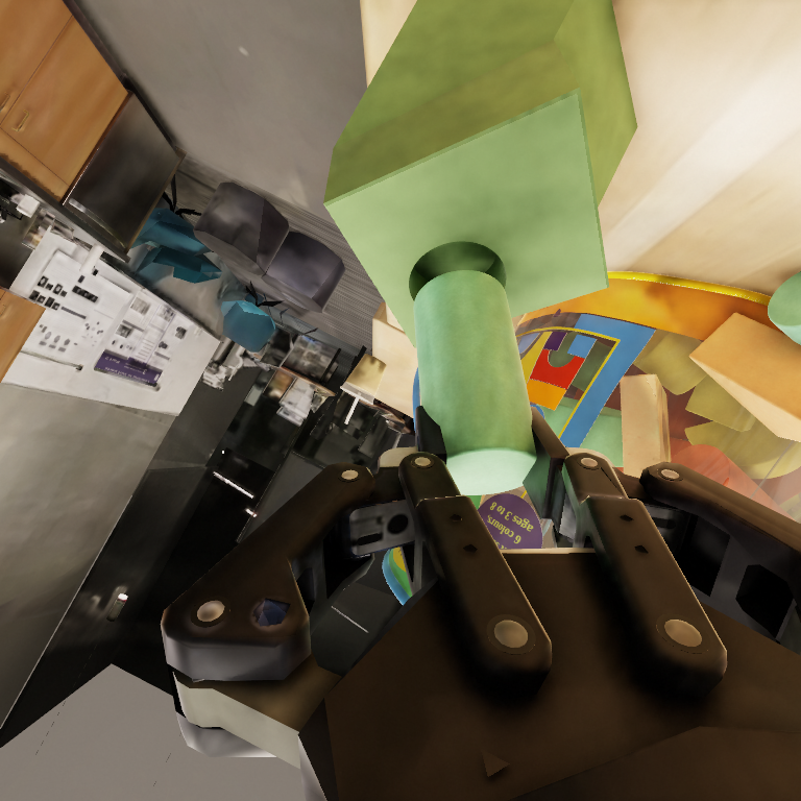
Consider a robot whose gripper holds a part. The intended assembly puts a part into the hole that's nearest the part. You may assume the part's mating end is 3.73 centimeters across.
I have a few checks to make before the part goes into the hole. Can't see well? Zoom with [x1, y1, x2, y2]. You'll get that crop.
[250, 170, 630, 550]
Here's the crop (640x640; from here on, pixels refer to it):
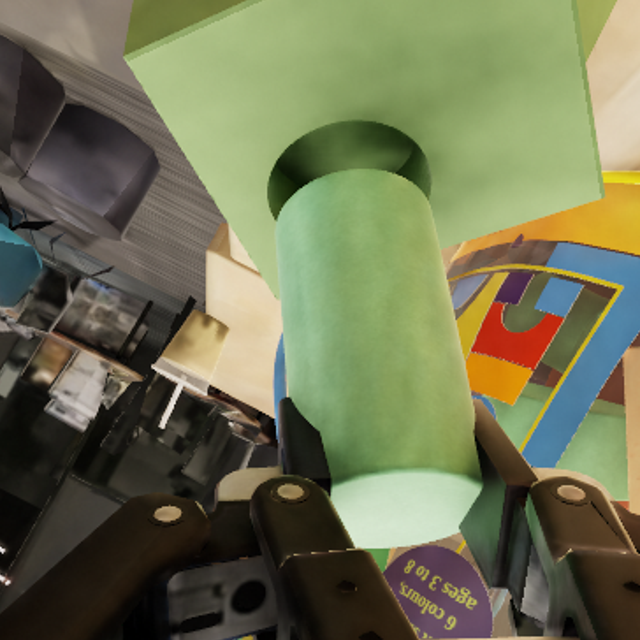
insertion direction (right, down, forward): [0.00, -0.79, 0.61]
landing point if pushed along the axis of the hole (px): (349, 193)
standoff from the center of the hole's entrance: 11.7 mm
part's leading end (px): (352, 226)
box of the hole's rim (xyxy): [267, 120, 431, 252]
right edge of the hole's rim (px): (432, 180)
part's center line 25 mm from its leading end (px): (363, 310)
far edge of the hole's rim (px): (355, 251)
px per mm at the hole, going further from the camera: 3.2

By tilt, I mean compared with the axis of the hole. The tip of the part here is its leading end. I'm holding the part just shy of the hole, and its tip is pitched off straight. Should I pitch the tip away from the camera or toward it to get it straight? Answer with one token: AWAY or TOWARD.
AWAY
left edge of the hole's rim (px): (267, 202)
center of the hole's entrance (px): (348, 191)
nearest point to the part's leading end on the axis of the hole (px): (352, 223)
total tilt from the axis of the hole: 5.7 deg
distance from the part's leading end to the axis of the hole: 0.7 mm
